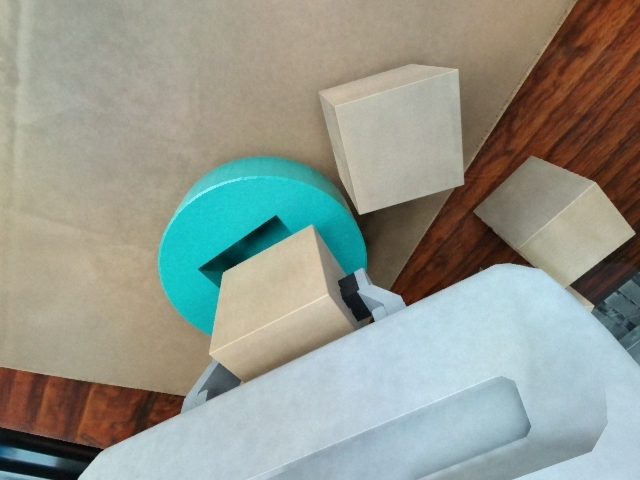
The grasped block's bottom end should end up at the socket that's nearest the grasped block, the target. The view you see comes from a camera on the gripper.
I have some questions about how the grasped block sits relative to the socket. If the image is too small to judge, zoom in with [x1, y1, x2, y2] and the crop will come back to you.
[190, 60, 540, 410]
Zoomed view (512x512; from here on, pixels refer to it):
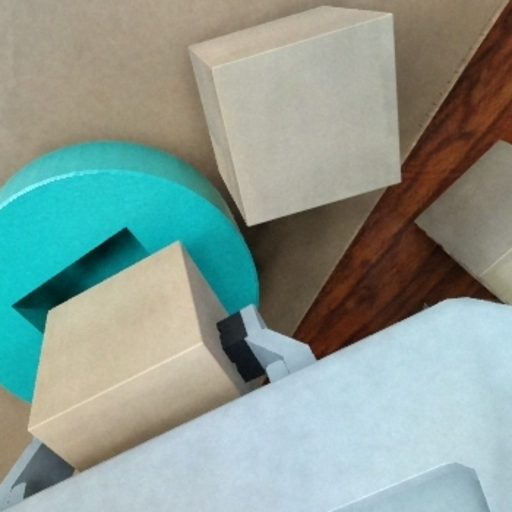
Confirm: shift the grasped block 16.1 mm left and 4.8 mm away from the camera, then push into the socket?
No. Swing the grasped block's rear end 3° toward the camera, pivoting on its leading end. Roll it 5° counterclockwise, as seen from its rear end. Then make that move, and push it straight in.
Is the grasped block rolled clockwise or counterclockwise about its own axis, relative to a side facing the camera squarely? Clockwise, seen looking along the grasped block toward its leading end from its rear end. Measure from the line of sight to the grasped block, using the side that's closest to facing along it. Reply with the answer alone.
counterclockwise
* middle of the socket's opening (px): (112, 313)
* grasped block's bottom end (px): (150, 323)
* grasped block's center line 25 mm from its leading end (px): (155, 365)
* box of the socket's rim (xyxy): [10, 226, 207, 386]
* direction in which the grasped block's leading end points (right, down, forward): [-0.14, -0.54, 0.83]
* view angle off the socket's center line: 35°
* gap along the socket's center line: 15.0 mm
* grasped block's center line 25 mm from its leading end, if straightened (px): (153, 363)
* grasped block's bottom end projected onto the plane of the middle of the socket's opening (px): (148, 303)
